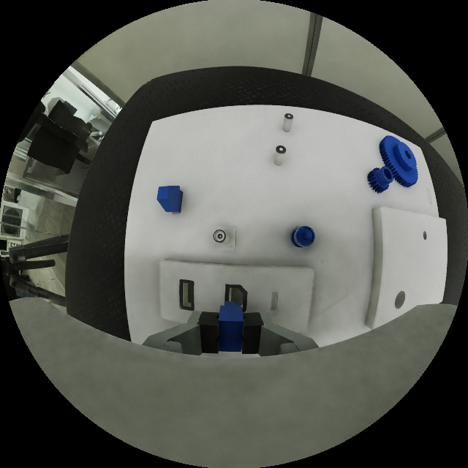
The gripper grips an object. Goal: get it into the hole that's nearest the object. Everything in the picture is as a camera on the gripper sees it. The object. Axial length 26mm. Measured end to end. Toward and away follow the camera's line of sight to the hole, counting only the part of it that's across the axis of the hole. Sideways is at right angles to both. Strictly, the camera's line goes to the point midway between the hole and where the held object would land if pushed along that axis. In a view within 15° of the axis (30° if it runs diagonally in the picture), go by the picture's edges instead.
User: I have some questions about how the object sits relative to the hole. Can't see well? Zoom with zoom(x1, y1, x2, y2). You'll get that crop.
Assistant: zoom(180, 250, 280, 350)
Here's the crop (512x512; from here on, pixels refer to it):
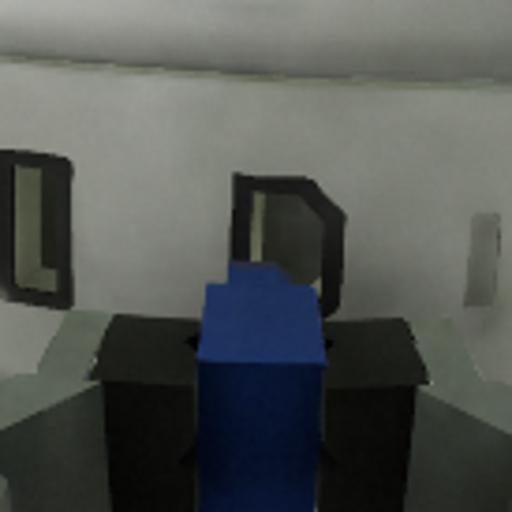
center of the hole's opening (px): (285, 258)
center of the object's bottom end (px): (258, 318)
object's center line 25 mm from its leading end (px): (257, 441)
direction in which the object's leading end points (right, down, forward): [-0.02, -0.05, 1.00]
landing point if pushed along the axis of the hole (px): (271, 287)
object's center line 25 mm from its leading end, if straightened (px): (217, 407)

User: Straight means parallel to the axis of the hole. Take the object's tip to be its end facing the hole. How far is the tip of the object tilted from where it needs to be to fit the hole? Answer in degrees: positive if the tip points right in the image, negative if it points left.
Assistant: -11.5°

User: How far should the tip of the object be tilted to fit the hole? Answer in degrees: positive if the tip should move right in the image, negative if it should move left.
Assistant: +11.5°

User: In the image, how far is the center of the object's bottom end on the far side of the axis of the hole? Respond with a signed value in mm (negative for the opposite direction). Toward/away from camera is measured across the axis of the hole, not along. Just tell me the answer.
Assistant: 4.8

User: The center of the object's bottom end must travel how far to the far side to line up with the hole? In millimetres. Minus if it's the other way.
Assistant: -4.8

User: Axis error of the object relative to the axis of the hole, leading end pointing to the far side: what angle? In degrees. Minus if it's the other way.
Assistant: -5.3

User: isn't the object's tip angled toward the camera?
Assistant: yes
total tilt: 12.6°
